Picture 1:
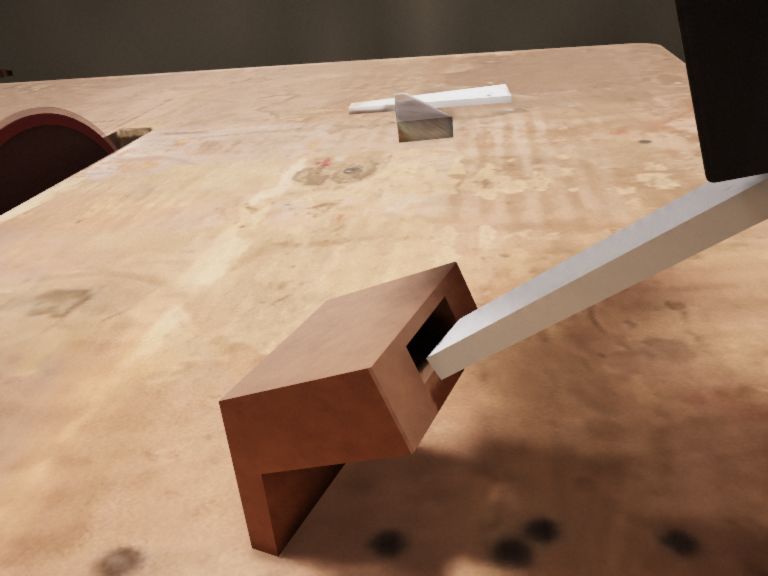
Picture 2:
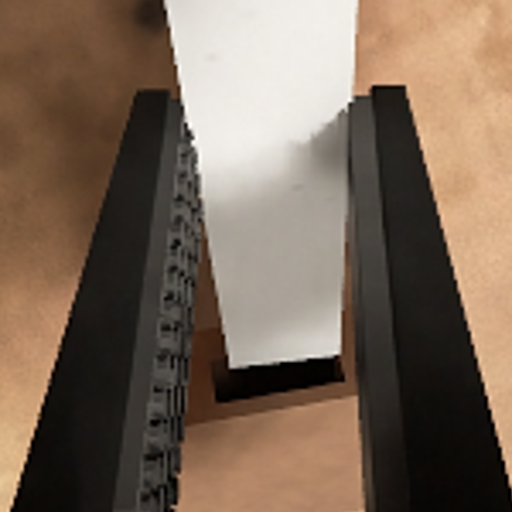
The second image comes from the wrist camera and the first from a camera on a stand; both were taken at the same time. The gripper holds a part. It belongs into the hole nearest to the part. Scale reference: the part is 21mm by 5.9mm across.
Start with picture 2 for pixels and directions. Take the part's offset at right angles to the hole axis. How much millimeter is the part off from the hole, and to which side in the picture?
1.7 mm to the right
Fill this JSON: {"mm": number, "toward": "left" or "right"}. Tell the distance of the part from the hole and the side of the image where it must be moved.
{"mm": 1.7, "toward": "left"}
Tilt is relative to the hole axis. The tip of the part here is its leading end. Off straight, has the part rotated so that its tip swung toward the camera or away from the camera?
Away from the camera
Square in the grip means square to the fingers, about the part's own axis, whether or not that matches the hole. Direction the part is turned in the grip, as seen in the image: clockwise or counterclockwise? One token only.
counterclockwise
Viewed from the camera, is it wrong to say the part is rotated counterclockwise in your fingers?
No
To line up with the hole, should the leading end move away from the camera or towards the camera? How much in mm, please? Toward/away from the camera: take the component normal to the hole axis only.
2.7 mm towards
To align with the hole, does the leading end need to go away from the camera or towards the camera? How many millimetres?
2.7 mm towards
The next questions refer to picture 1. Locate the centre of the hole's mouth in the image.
[435, 337]
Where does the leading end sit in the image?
[450, 347]
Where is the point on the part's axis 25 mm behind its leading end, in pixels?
[539, 301]
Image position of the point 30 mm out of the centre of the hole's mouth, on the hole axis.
[554, 309]
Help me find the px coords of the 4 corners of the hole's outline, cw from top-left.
[444, 296], [460, 330], [424, 384], [406, 346]
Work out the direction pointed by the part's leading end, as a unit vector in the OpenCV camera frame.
[-0.69, 0.44, 0.57]
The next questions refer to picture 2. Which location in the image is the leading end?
[283, 347]
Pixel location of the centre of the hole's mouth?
[276, 371]
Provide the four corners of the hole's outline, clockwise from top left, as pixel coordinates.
[209, 360], [334, 339], [345, 381], [216, 404]
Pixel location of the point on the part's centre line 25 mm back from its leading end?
[279, 294]
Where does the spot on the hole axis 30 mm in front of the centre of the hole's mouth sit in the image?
[266, 274]
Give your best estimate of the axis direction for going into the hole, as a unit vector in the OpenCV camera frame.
[0.09, 0.71, 0.70]
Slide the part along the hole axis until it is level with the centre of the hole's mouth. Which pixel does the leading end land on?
[284, 358]
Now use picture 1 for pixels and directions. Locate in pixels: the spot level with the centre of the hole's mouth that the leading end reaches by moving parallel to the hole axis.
[436, 351]
